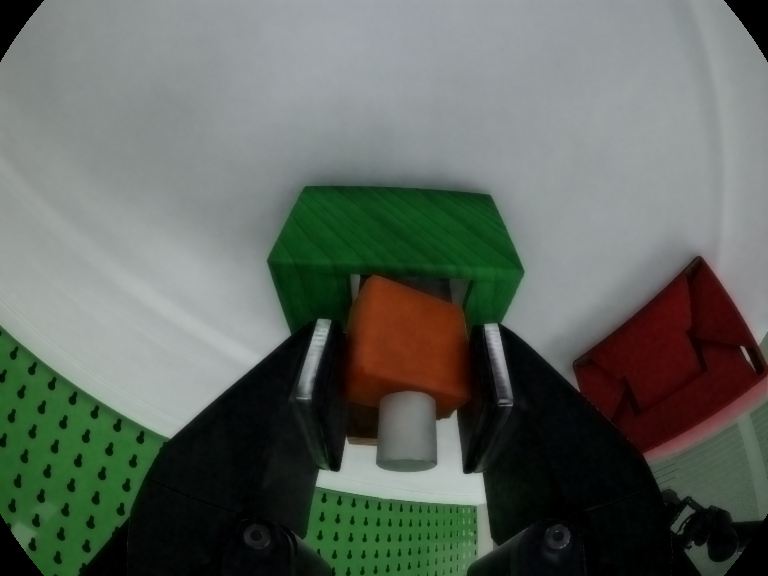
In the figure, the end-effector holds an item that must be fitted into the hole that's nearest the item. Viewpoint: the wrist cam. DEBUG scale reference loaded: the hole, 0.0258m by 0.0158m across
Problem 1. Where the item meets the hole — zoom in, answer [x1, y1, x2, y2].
[290, 220, 560, 490]
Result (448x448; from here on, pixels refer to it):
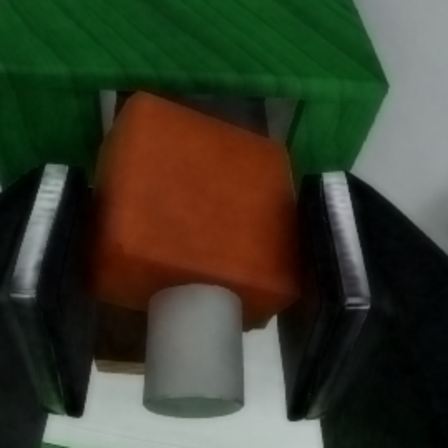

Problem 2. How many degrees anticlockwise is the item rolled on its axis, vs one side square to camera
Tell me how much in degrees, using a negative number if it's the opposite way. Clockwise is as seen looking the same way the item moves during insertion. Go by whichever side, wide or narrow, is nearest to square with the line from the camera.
-28

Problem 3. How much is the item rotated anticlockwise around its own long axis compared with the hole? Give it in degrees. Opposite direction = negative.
-24

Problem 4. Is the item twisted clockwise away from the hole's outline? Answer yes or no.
Yes

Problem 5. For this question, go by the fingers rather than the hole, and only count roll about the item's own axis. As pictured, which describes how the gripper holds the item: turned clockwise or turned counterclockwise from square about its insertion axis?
It's held turned clockwise from square.

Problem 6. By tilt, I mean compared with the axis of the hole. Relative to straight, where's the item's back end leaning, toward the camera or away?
It's leaning toward the camera.

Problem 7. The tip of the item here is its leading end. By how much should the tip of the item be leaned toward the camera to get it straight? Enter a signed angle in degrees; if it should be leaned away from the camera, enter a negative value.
3°
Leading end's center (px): (195, 142)
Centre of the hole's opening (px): (195, 139)
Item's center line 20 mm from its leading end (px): (195, 271)
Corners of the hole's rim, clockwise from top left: (96, 92), (301, 101), (277, 178), (103, 171)
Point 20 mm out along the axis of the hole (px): (196, 270)

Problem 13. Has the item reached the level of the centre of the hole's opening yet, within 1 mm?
Yes
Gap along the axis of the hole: 0.6 mm
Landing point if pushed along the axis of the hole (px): (195, 139)
